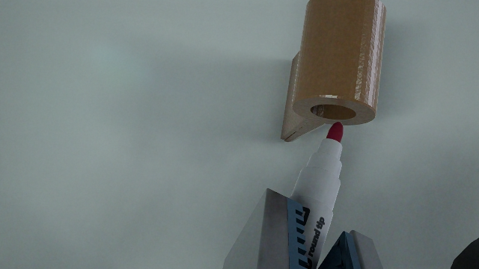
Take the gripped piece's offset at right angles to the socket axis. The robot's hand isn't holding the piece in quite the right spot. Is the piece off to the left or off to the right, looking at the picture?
It's off to the right.

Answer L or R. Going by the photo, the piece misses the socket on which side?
R

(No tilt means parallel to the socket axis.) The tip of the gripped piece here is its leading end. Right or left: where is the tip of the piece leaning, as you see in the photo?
right

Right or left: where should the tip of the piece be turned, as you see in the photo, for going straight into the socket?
left

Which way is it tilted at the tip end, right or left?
right

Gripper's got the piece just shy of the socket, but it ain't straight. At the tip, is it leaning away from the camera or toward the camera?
Away

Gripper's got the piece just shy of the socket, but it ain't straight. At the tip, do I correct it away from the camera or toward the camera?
Toward
